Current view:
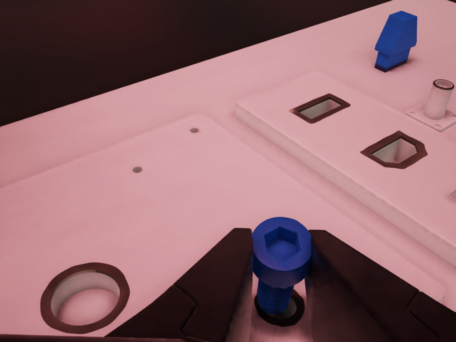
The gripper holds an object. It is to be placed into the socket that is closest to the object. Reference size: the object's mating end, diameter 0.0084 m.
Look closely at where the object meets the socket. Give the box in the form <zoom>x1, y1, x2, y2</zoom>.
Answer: <zoom>180, 172, 350, 342</zoom>
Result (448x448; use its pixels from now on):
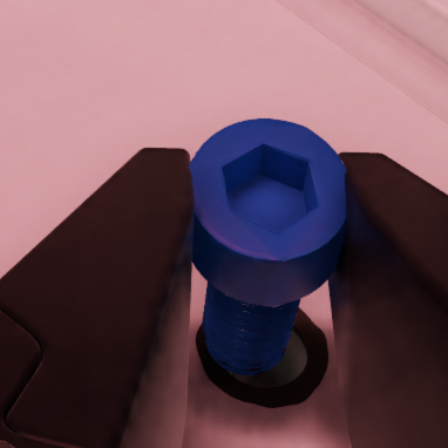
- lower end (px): (244, 333)
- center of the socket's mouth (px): (262, 348)
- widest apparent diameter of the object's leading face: 89 px
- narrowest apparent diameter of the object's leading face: 81 px
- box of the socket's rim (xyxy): [216, 311, 308, 387]
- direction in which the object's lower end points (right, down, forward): [0.00, 0.61, 0.79]
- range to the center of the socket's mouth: 13.1 cm
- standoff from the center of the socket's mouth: 2.2 mm
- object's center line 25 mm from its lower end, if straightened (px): (271, 146)
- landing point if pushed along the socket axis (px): (242, 347)
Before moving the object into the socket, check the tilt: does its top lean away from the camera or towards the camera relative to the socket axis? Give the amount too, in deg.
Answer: towards, 14°
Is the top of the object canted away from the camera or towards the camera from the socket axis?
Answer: towards
